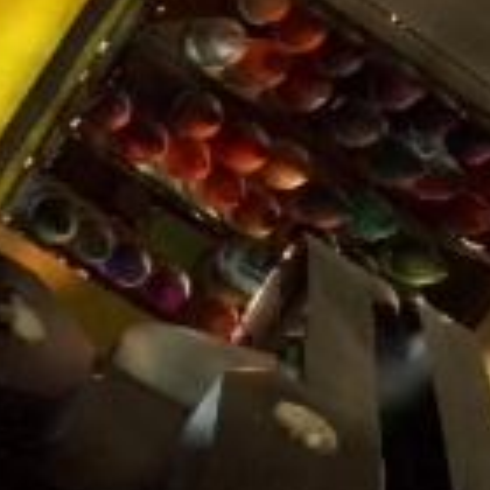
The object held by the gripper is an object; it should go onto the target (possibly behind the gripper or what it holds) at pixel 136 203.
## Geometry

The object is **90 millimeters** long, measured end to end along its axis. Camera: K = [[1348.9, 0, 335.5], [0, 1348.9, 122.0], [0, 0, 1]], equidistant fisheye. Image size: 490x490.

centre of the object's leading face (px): (242, 259)
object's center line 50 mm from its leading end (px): (300, 285)
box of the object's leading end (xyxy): [217, 234, 266, 284]
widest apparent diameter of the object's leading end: 50 px
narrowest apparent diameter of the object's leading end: 49 px
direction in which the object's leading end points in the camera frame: [-0.20, 0.04, 0.98]
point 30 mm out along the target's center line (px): (160, 219)
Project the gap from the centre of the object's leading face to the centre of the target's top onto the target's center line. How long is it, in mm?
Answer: Unclear from nearly end-on: probably 79 to 110 mm. A side view would settle it.
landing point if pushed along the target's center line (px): (141, 194)
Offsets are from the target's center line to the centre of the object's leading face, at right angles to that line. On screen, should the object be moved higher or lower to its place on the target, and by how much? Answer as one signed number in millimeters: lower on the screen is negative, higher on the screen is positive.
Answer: -1.9 mm
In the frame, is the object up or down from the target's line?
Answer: It's up from the line in the frame.
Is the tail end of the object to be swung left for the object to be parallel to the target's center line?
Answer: no
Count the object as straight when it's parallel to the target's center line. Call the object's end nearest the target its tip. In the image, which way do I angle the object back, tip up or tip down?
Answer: Tip up
